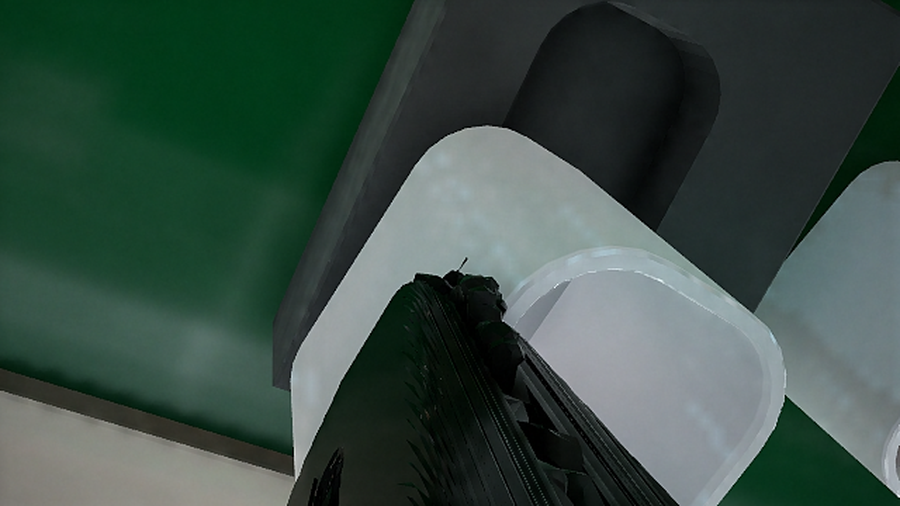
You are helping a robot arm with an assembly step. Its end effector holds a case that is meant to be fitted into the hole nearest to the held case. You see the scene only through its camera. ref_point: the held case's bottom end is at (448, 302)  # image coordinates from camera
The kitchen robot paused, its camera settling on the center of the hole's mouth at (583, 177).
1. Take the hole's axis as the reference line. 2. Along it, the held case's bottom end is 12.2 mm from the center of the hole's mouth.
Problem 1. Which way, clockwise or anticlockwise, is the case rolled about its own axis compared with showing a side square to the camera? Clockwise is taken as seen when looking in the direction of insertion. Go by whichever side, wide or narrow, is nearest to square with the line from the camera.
anticlockwise

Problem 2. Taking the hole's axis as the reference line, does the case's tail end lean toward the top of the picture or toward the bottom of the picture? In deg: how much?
down, 1.2°

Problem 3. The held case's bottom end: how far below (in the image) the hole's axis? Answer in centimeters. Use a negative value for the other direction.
1.17

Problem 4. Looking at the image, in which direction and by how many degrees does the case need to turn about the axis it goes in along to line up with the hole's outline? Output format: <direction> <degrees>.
counterclockwise 7.5

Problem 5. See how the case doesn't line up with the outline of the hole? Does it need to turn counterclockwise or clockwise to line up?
counterclockwise

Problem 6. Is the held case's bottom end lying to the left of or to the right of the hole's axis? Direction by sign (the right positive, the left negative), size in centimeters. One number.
-2.09

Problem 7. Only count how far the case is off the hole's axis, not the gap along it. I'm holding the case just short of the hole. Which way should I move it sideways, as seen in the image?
Right.
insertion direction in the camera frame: [-0.18, -0.33, 0.92]
